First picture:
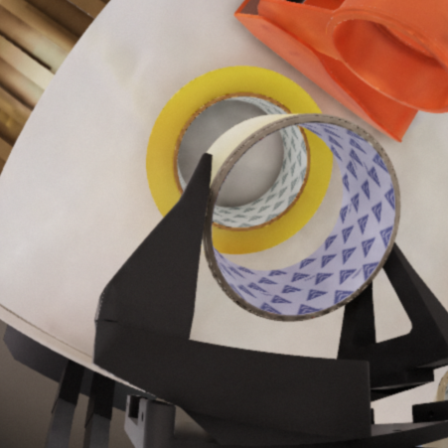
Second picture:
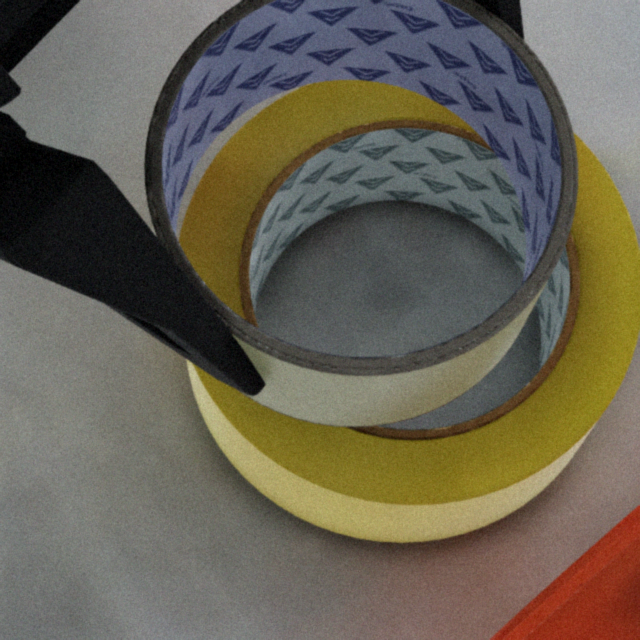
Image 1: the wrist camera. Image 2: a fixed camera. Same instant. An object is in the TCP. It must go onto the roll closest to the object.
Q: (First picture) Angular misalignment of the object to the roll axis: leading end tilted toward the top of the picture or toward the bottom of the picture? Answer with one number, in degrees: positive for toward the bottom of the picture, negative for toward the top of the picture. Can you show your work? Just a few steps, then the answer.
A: Leading end at [275, 199]
30 mm back along its center line: [298, 215]
If it were straight, that would be at [295, 217]
The difference has a component of 1.2 px toward the top of the picture
At about 2.31 px/mm, that's 1.2 / 2.31 = 0.5 mm
Its tail end leans asin(0.5 / 30) = 1° that way, so its leading end points toward the bottom of the picture
=> 1
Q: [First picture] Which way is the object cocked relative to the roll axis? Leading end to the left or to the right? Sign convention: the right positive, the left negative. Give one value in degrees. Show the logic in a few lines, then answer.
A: Leading end at [275, 199]
30 mm back along its center line: [298, 215]
If it were straight, that would be at [295, 217]
The difference has a component of 2.8 px to the right
At about 2.3 px/mm, that's 2.8 / 2.3 = 1.2 mm
Its tail end leans asin(1.2 / 30) = 2° that way, so its leading end points to the left
=> -2
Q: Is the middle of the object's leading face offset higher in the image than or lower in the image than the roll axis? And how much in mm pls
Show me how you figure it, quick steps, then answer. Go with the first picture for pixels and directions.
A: Leading end at [275, 199], roll at [244, 163]
Gap along the axis ≈ 32.5 mm
Pushed straight on, it lands at [259, 185]
Its miss has a component of 23.0 px toward the bottom of the picture
Scale that way ≈ 1.71 px/mm
Offset = 23.0 / 1.71 = 13.5 mm
=> 13.5 mm lower
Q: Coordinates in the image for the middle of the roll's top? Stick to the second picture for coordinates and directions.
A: [409, 273]
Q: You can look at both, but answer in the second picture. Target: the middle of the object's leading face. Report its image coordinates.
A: [351, 241]
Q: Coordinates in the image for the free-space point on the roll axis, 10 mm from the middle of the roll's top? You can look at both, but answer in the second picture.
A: [413, 258]
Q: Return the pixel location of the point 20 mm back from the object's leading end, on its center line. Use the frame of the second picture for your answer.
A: [355, 209]
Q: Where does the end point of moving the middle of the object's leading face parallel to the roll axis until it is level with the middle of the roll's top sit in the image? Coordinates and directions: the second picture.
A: [345, 291]
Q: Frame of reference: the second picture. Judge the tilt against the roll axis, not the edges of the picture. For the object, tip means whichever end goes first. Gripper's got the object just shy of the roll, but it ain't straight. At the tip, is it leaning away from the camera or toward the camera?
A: Away
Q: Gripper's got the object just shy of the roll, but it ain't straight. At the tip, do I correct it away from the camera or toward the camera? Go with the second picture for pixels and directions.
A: Toward
